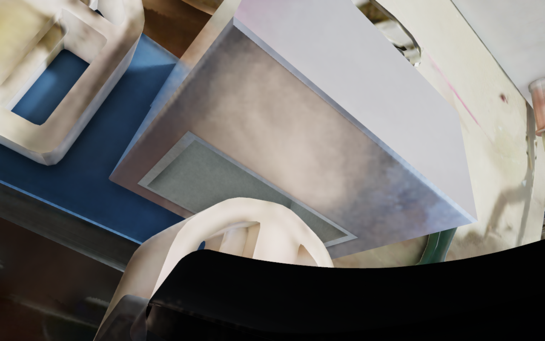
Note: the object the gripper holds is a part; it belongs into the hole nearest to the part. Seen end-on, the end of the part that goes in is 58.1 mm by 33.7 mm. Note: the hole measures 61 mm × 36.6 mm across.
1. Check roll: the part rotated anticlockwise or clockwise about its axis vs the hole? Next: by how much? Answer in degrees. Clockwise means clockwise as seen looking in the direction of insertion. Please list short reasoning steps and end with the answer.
Across its leading end, its midline runs from (232, 207) to (276, 230)
Matched to the hole, that would run from (232, 207) to (276, 230)
So it's rolled about 0°
Final answer: 0 deg
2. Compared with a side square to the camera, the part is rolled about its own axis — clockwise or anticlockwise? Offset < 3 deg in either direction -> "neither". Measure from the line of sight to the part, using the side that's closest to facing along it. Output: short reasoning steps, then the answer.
Across its leading end, its midline runs from (232, 207) to (276, 230)
Square to the camera, that would run from (228, 211) to (282, 226)
So it's rolled about 29° clockwise
Final answer: Clockwise
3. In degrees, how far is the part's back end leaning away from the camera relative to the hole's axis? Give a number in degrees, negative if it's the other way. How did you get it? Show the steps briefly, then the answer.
If it were straight, the part would be seen about 62° from end-on
It's seen about 67° from end-on
Its back end leans 67 - 62 = 5° further from the camera, so its leading end points nearer to the camera
Final answer: +5
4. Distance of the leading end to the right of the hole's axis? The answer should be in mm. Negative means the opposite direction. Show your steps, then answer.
Leading end at (255, 218), hole at (247, 210)
Gap along the axis ≈ 2.4 mm
Pushed straight in, it lands at (256, 212)
Its miss has a component of 10.0 px to the right
Scale that way ≈ 2.92 px/mm
Offset = 10.0 / 2.92 = 3.4 mm
Final answer: +3.4
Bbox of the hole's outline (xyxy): [146, 139, 348, 256]
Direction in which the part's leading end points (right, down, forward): [0.22, -0.83, 0.52]
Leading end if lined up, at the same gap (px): (245, 216)
